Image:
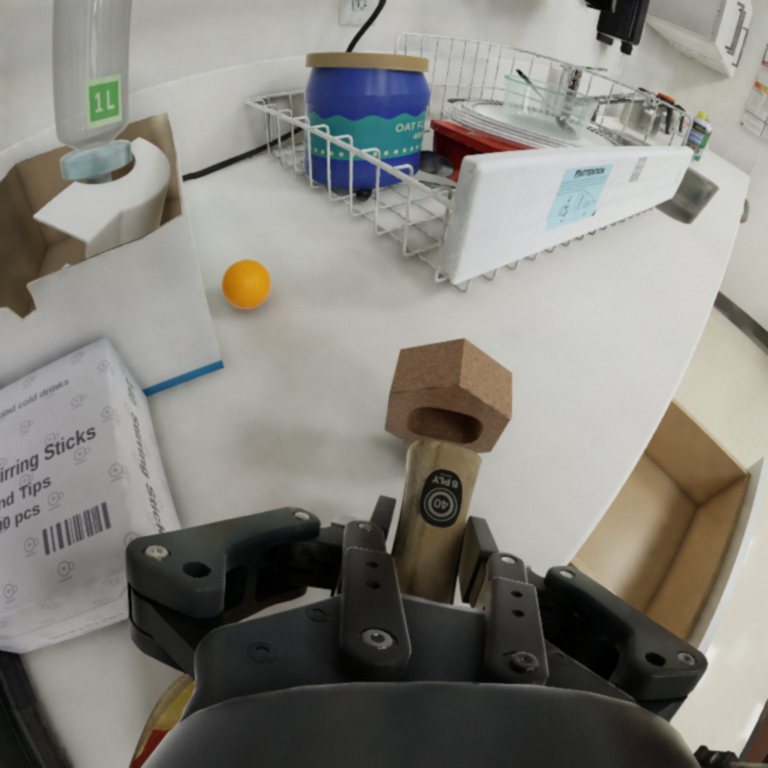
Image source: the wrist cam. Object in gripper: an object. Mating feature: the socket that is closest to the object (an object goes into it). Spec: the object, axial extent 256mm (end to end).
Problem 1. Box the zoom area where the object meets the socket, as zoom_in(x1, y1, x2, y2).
zoom_in(290, 390, 560, 660)
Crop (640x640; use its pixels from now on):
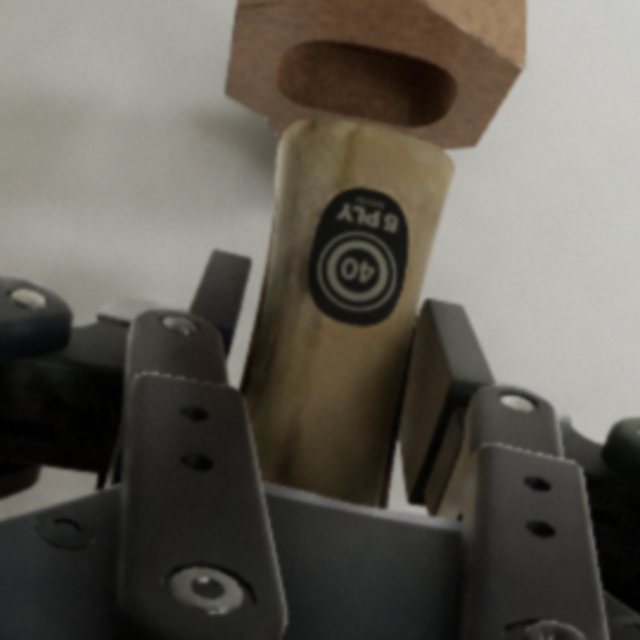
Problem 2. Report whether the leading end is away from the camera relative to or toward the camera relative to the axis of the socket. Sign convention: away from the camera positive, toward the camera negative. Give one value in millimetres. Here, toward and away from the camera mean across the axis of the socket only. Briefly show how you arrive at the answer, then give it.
Leading end at [367, 158], socket at [366, 84]
Gap along the axis ≈ 13.5 mm
Pushed straight in, it lands at [375, 99]
Its miss has a component of 13.0 px away from the camera
Scale that way ≈ 2.72 px/mm
Offset = 13.0 / 2.72 = 4.8 mm
Answer: 4.8
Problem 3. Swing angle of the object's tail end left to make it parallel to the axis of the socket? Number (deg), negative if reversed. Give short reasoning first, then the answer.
Leading end at [367, 158]
50 mm back along its center line: [315, 397]
If it were straight, that would be at [325, 411]
The difference has a component of 12.4 px left
At about 6.03 px/mm, that's 12.4 / 6.03 = 2.1 mm
Its tail end leans asin(2.1 / 50) = 2° that way, so its leading end points right
Answer: -2
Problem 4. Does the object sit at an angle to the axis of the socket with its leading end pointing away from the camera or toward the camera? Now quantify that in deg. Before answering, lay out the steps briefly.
If it were straight, the object would be seen about 62° from end-on
It's seen about 54° from end-on
Its tail end leans 62 - 54 = 8° toward the camera, so its leading end points away from the camera
Answer: away, 8°
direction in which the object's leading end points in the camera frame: [0.25, -0.67, 0.69]
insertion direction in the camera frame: [0.21, -0.77, 0.60]
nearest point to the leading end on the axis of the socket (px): [357, 144]
